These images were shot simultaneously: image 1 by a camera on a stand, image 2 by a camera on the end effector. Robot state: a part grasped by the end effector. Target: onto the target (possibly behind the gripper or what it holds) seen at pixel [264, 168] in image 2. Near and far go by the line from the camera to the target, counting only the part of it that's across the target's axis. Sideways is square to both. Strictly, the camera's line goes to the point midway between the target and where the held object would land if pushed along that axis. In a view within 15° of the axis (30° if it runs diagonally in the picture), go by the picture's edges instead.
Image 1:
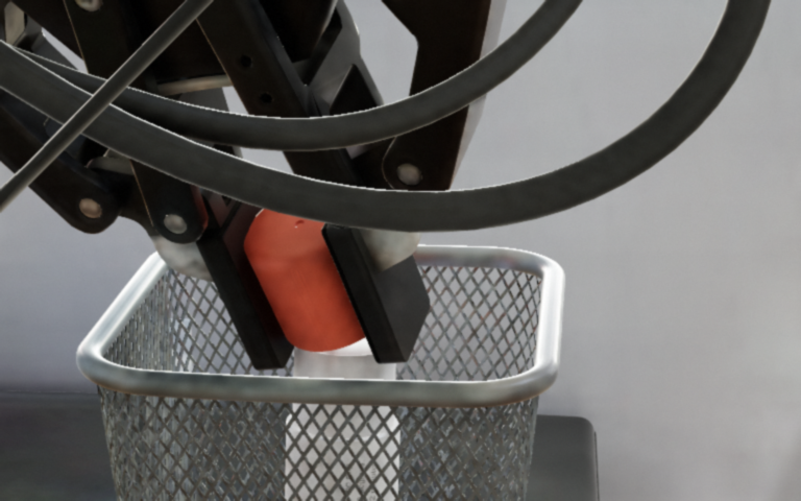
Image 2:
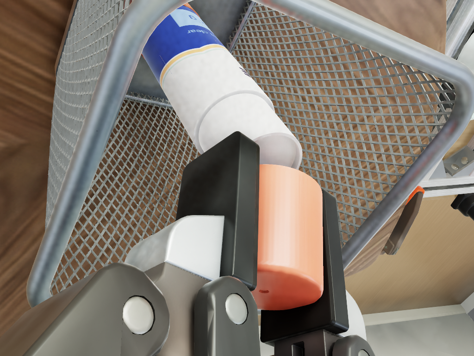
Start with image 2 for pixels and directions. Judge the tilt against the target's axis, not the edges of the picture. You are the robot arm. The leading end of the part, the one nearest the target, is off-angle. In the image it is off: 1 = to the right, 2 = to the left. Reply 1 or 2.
1
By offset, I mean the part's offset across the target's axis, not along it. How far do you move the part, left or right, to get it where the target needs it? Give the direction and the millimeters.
2.8 mm right
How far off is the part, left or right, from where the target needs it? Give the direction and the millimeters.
2.8 mm left
